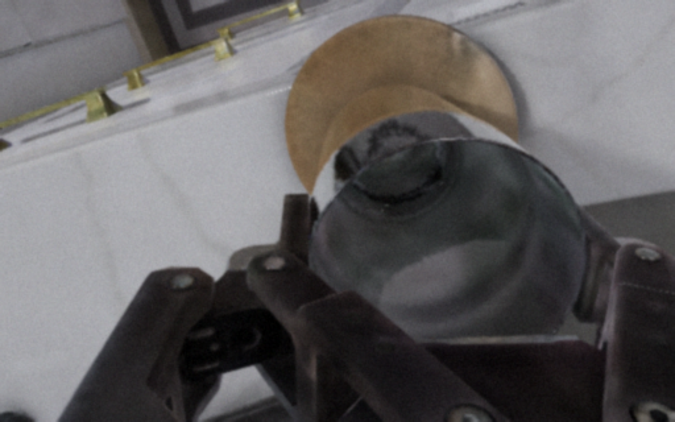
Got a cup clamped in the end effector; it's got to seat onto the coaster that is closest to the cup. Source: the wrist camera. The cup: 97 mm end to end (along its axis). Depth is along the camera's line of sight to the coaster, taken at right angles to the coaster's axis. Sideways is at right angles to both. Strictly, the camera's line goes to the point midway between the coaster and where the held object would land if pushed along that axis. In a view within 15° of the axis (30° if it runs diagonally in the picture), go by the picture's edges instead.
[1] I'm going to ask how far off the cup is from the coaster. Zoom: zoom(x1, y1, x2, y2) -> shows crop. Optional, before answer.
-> zoom(250, 0, 670, 420)
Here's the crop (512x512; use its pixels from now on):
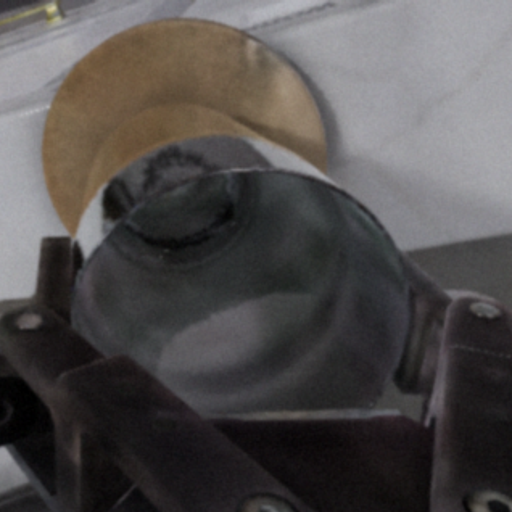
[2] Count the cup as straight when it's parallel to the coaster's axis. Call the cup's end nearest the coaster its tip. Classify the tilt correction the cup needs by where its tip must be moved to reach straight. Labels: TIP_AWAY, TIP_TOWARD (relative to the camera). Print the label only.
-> TIP_TOWARD
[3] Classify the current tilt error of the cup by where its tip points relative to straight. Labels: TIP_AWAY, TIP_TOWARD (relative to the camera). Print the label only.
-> TIP_AWAY
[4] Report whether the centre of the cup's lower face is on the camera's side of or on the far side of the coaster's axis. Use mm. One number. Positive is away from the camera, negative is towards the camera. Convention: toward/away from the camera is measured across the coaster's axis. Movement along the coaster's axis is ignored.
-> 0.4
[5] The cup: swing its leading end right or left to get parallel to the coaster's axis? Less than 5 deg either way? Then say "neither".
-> Right
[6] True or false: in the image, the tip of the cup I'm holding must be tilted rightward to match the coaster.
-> True
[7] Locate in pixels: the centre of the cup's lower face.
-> (172, 185)
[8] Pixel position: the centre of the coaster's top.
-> (176, 171)
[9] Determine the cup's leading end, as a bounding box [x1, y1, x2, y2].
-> [101, 113, 244, 252]
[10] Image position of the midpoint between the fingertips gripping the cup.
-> (204, 259)
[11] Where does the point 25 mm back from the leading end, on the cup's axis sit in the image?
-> (184, 209)
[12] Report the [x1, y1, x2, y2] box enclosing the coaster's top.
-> [40, 22, 326, 295]
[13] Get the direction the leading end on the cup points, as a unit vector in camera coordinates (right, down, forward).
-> [-0.04, -0.38, 0.93]
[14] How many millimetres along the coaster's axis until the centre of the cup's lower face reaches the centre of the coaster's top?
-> 11.4 mm
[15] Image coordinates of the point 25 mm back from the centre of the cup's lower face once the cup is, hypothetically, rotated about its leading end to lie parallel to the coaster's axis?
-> (158, 216)
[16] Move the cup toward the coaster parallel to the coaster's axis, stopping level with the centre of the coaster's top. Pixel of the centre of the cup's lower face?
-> (178, 173)
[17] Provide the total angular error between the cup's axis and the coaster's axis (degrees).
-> 18
